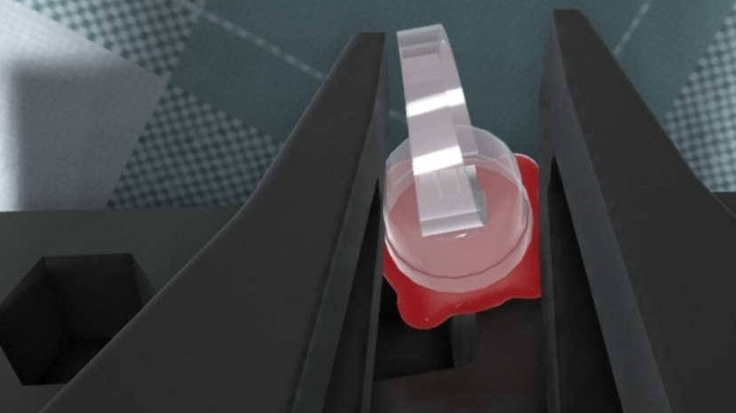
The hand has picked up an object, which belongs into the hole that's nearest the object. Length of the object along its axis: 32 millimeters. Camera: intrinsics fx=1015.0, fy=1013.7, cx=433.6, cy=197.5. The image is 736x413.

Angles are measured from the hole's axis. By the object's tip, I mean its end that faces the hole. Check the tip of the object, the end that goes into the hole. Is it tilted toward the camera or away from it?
Away from it
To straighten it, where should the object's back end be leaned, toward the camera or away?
It should be leaned away from the camera.
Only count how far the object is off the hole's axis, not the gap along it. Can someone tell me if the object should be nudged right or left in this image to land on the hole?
It should be nudged left.
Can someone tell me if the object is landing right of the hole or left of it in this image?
It's landing right of it.
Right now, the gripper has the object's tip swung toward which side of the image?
Right
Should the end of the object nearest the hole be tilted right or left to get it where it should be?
left
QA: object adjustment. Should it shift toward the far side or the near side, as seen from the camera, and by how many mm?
Near side, 1.6 mm
